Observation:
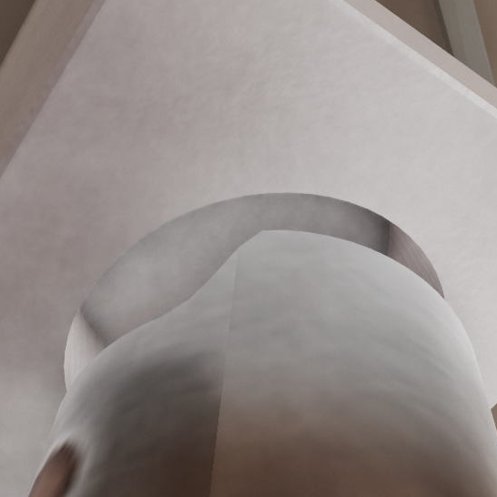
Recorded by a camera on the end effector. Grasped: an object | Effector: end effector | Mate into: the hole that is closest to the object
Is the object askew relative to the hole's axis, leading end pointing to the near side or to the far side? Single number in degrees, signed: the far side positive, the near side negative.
3

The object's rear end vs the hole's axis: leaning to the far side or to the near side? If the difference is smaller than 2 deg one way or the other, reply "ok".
Near side

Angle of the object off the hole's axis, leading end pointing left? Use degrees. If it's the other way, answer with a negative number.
-12

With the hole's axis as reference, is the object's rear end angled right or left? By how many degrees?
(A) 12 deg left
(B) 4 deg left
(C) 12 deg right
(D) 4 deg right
A

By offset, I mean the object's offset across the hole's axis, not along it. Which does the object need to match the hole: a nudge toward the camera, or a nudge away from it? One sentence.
It needs a nudge away from the camera.

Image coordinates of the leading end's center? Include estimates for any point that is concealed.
[276, 400]

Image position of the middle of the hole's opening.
[262, 361]

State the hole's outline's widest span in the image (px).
389

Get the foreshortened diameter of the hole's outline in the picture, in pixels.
292

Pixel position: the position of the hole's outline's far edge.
[297, 484]

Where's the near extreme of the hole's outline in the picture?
[217, 201]

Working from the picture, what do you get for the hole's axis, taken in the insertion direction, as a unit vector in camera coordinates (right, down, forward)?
[-0.18, -0.53, 0.83]

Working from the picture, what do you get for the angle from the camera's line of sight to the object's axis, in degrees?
43

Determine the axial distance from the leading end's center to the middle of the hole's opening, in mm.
13.3

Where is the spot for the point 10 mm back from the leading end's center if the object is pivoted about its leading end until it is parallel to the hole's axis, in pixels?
[289, 446]

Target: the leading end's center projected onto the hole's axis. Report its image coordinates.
[277, 415]

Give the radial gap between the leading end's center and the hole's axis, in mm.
3.4
